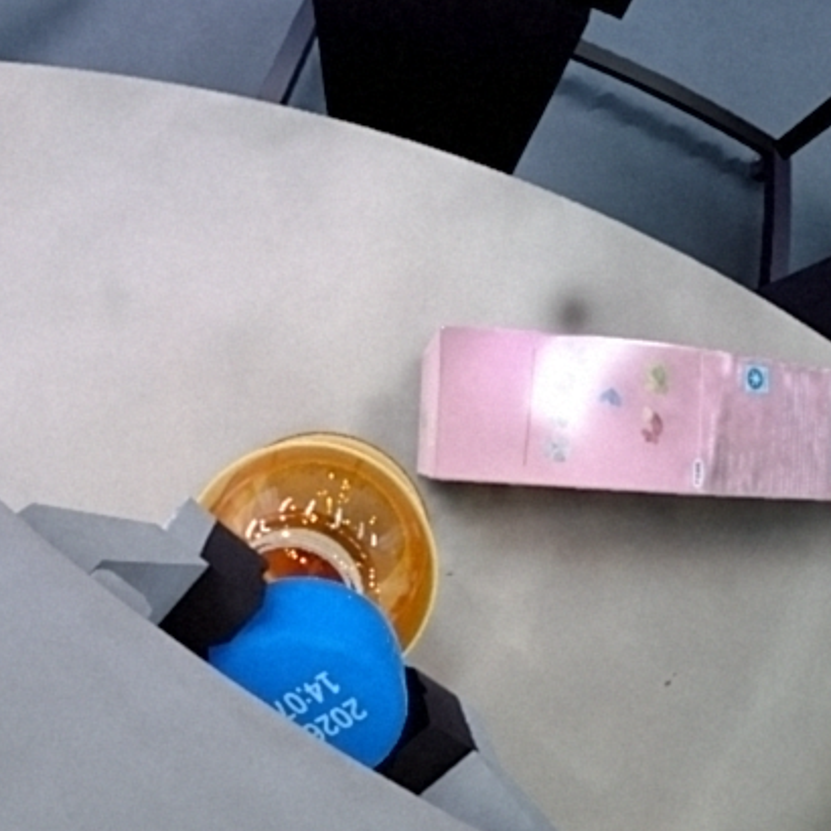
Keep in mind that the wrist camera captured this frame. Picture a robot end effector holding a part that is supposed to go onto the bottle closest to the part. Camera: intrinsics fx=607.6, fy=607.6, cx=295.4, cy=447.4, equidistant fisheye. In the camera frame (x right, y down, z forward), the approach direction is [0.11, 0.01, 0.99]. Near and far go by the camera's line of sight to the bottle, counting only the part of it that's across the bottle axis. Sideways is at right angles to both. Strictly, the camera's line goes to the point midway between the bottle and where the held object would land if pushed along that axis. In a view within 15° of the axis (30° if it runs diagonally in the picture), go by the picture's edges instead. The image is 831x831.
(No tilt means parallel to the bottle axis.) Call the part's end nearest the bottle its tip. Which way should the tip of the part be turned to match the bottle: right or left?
Right
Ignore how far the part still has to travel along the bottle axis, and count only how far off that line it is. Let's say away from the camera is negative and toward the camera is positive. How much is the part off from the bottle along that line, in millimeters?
-1.8 mm
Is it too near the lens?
No
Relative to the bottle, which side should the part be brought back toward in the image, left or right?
Left
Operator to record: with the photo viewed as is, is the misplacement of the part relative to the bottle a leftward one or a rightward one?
Rightward
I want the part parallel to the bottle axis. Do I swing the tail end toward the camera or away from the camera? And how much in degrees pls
13 degrees toward
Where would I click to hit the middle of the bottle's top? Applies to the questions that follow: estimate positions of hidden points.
x=288, y=609
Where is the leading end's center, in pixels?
x=302, y=661
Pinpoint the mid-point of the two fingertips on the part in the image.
x=306, y=641
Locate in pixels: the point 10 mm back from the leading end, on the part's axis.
x=300, y=702
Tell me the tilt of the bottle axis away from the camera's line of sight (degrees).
16
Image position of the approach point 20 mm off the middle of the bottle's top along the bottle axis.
x=270, y=644
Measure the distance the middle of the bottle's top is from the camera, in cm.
10.5 cm
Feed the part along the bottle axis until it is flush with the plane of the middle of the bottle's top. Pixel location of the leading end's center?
x=312, y=629
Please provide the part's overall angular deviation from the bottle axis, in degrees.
15
